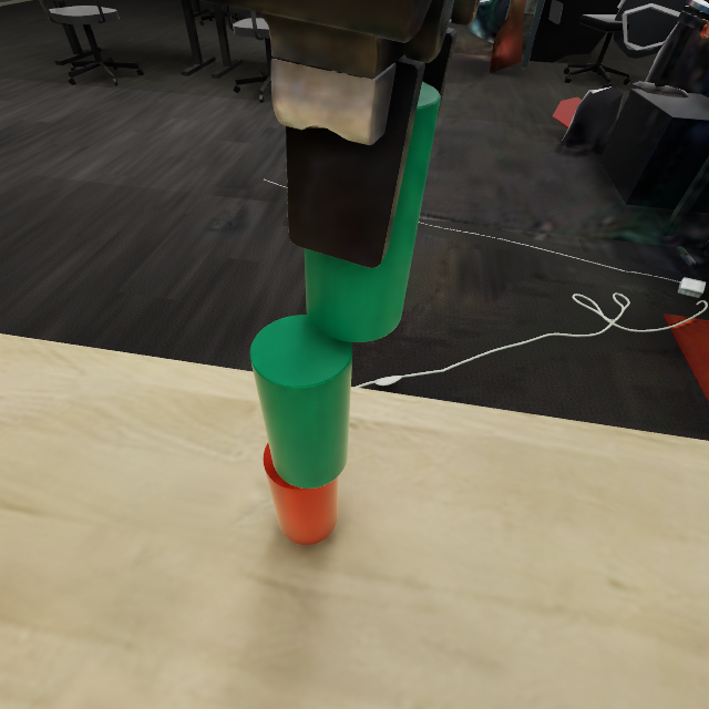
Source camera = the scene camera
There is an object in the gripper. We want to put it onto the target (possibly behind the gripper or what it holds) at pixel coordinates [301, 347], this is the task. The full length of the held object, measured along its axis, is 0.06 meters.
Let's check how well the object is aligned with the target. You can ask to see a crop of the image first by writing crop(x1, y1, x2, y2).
crop(230, 200, 510, 480)
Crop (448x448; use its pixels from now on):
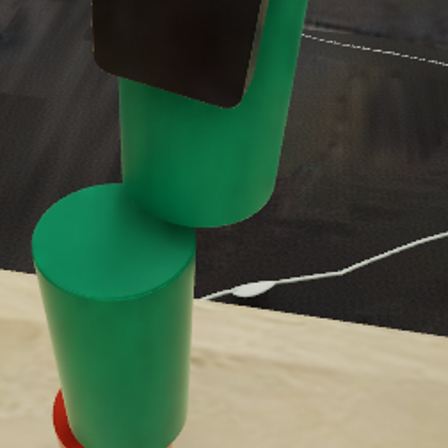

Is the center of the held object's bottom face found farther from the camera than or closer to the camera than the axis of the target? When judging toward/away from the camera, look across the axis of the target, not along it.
farther

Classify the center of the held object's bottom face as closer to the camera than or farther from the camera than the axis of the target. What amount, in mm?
farther, 13.9 mm

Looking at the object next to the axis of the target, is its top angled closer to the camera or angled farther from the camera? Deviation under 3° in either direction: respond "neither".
neither

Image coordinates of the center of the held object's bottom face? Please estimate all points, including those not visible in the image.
(198, 176)

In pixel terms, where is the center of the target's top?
(114, 235)

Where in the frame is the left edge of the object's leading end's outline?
(122, 175)

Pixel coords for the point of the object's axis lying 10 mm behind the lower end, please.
(201, 133)

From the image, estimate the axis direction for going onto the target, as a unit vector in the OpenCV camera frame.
[-0.03, 0.69, 0.73]

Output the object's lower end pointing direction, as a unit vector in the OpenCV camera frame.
[-0.06, 0.69, 0.72]

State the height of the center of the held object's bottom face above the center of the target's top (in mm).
1.9 mm

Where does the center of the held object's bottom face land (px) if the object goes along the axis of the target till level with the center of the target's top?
(198, 183)

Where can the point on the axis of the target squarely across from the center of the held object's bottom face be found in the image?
(113, 228)
